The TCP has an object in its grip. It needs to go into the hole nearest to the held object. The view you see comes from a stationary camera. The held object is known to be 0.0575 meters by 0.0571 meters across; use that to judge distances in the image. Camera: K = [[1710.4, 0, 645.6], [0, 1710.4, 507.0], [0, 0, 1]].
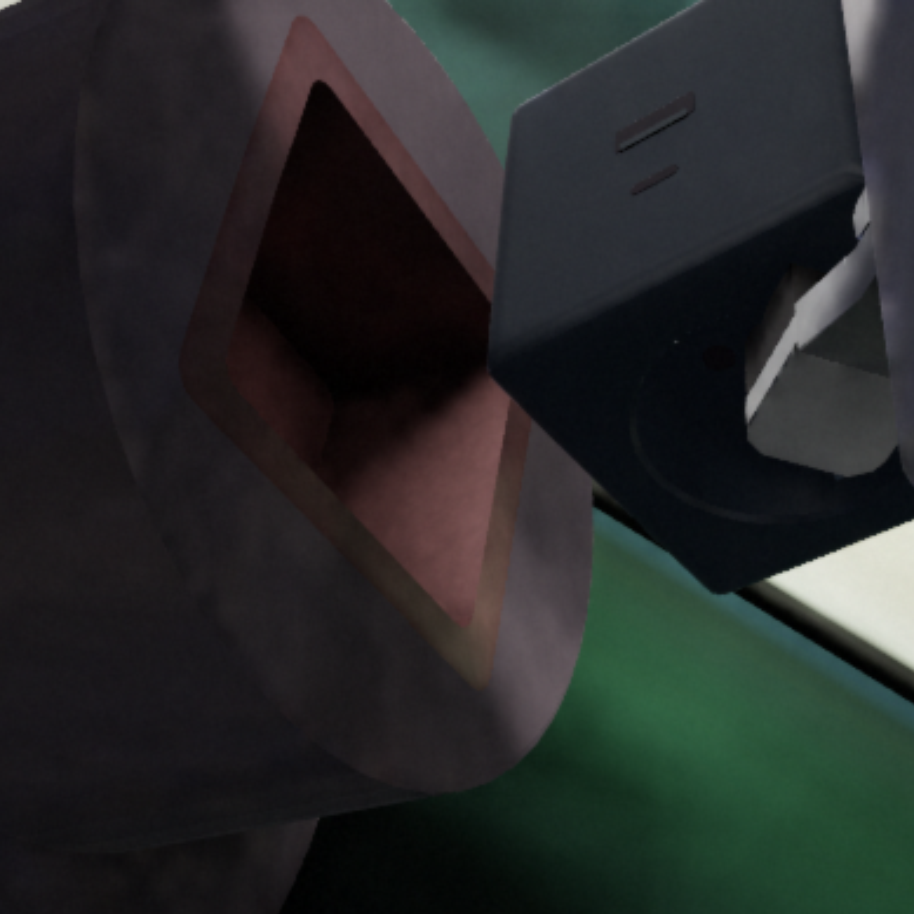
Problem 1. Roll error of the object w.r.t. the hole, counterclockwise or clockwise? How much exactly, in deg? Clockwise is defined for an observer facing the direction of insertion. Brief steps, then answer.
Across its leading end, its midline runs from [490, 237] to [703, 464]
Matched to the hole, that would run from [489, 238] to [703, 463]
So it's rolled about 0°
=> 0°

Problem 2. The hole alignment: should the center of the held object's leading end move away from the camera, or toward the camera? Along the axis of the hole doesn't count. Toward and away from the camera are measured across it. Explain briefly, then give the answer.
Leading end at [603, 358], hole at [392, 354]
Gap along the axis ≈ 21.3 mm
Pushed straight in, it lands at [478, 394]
Its miss has a component of 70.4 px away from the camera
Scale that way ≈ 3.25 px/mm
Offset = 70.4 / 3.25 = 21.7 mm
=> Toward

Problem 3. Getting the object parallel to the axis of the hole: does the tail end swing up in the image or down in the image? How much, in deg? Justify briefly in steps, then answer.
Leading end at [603, 358]
30 mm back along its center line: [780, 272]
If it were straight, that would be at [793, 304]
The difference has a component of 34.4 px up in the image
At about 7.19 px/mm, that's 34.4 / 7.19 = 4.8 mm
Its tail end leans asin(4.8 / 30) = 9° that way, so its leading end points down in the image
=> Down, 9°

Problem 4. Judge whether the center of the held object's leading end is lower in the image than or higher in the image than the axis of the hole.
Lower

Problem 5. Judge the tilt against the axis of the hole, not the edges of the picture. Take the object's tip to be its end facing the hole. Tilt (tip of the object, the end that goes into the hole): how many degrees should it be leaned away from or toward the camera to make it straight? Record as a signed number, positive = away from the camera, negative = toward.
-2°

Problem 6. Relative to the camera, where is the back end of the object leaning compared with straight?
Toward the camera
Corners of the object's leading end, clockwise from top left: [502, 118], [700, 344], [706, 601], [475, 377]
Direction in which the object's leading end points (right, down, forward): [-0.83, 0.36, 0.42]
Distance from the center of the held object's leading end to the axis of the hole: 23.5 mm
